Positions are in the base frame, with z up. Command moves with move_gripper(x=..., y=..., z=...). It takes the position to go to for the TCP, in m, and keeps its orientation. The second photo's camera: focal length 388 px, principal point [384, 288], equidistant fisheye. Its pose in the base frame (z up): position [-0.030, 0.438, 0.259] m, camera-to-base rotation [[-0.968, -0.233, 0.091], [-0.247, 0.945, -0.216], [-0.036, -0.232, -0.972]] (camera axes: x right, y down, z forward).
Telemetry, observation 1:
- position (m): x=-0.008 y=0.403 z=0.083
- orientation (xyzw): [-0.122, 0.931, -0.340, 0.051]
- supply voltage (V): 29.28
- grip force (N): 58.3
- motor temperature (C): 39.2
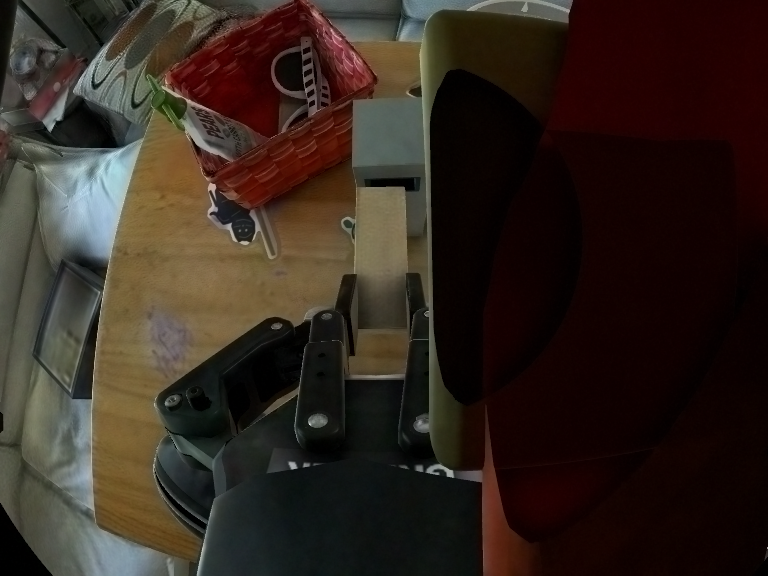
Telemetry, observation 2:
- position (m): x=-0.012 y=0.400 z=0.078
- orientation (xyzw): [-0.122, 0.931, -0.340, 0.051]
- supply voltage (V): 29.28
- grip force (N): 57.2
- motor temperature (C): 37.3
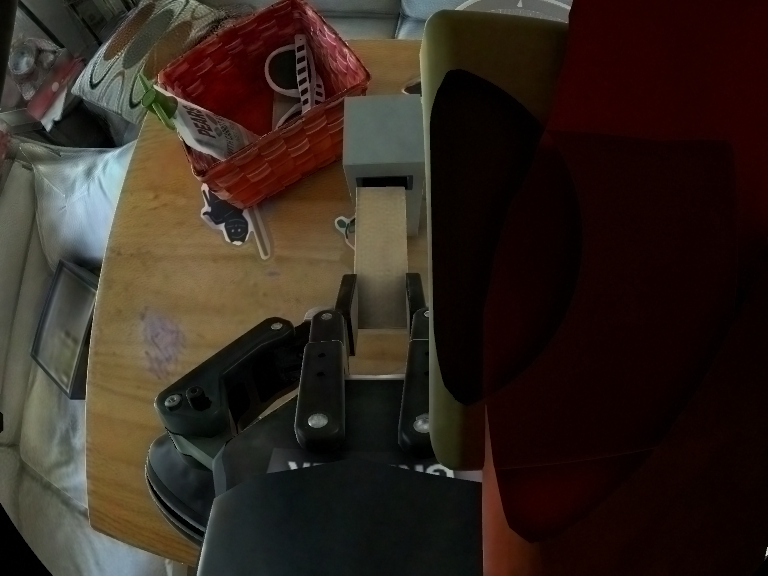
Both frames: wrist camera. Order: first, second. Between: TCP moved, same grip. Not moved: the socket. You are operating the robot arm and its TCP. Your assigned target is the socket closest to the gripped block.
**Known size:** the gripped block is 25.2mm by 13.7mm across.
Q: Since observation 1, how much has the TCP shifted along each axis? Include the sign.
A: x=-0.004 y=-0.003 z=-0.005

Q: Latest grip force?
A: 57.2 N

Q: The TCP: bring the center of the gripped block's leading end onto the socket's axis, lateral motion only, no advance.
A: move_gripper(x=-0.014, y=0.399, z=0.072)
